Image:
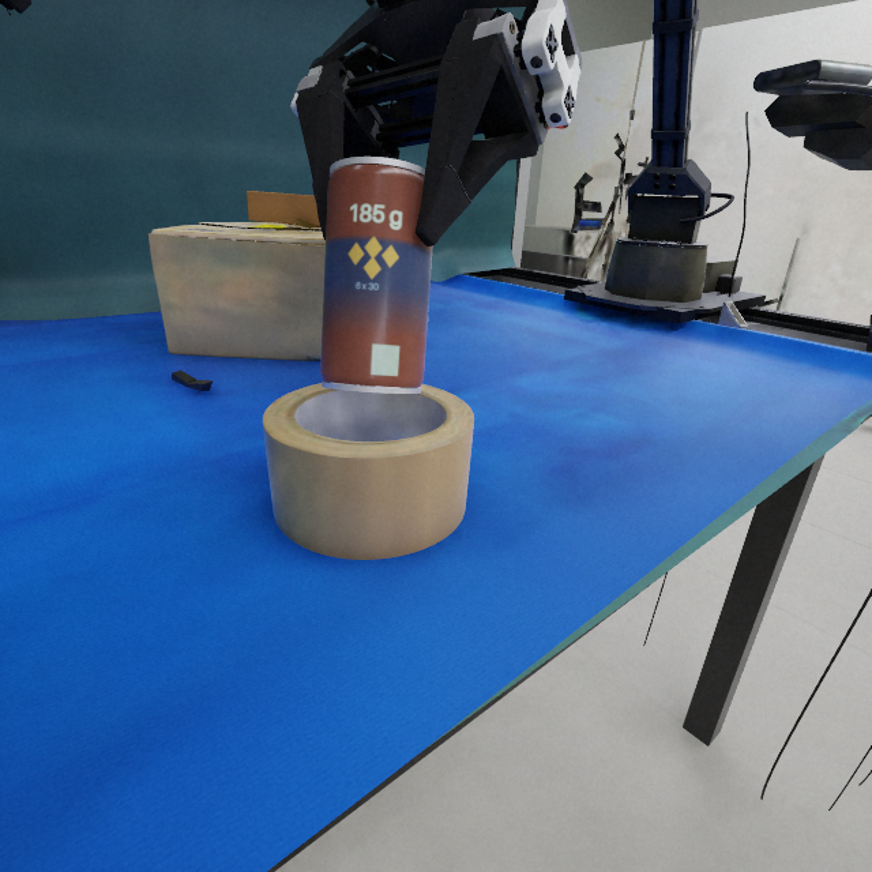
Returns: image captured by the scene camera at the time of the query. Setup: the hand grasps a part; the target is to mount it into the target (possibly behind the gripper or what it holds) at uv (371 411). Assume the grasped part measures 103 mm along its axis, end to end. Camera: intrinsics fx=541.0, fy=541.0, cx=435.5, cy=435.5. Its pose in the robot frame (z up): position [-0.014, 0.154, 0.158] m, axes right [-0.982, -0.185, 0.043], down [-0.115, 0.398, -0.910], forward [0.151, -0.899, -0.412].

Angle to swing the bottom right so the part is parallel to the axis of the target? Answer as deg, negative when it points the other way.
3

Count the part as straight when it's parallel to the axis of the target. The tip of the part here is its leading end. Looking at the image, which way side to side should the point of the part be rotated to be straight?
Right

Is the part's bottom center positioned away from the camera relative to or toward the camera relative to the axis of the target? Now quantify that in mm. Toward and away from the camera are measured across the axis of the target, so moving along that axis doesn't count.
away, 1.2 mm

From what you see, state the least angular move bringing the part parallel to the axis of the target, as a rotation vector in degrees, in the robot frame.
[-16, -1, 0]

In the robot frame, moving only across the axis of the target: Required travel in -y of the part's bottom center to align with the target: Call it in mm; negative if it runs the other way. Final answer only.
-1.1

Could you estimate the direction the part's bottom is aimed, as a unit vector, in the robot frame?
[-0.02, 0.28, -0.96]

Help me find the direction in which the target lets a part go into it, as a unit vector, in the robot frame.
[0.00, 0.00, -1.00]

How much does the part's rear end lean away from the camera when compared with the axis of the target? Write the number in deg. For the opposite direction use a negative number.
16

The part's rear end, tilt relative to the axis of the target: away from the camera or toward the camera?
away
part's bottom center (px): (371, 389)
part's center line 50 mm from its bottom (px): (377, 288)
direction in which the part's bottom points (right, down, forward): [-0.07, 0.99, 0.14]
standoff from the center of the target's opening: 11.9 mm
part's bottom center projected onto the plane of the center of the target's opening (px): (372, 411)
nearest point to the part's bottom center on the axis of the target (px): (371, 390)
